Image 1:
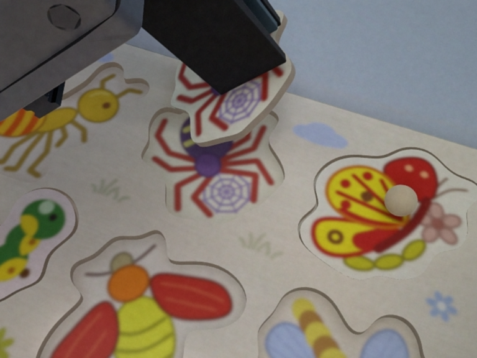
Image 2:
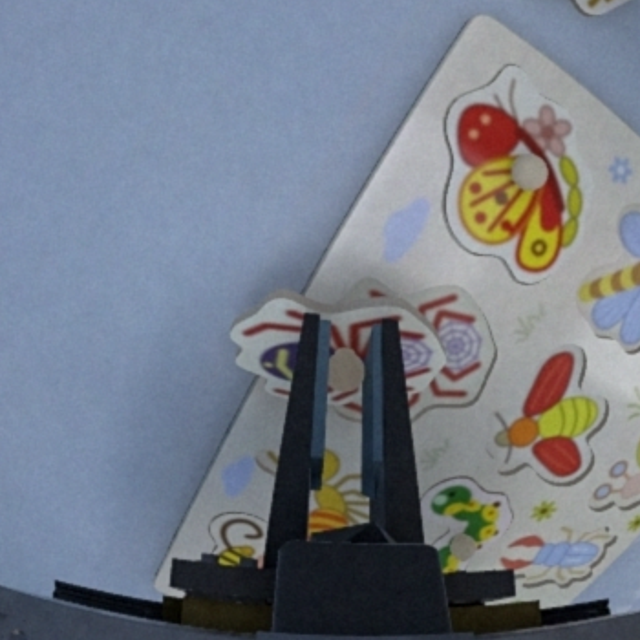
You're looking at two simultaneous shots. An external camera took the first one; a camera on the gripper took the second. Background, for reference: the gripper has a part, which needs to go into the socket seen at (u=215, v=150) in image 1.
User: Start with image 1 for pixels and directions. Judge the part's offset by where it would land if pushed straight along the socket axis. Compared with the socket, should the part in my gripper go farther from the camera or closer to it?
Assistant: It should go closer to the camera.
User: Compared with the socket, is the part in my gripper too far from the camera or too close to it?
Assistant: It's too far from the camera.
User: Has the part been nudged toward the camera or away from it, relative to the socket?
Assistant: Away from it
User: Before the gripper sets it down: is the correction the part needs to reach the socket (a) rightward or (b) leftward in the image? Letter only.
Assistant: b
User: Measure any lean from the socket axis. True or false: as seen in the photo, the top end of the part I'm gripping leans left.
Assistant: True
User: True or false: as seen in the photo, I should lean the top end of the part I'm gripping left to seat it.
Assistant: False
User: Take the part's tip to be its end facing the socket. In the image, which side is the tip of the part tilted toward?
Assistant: Right
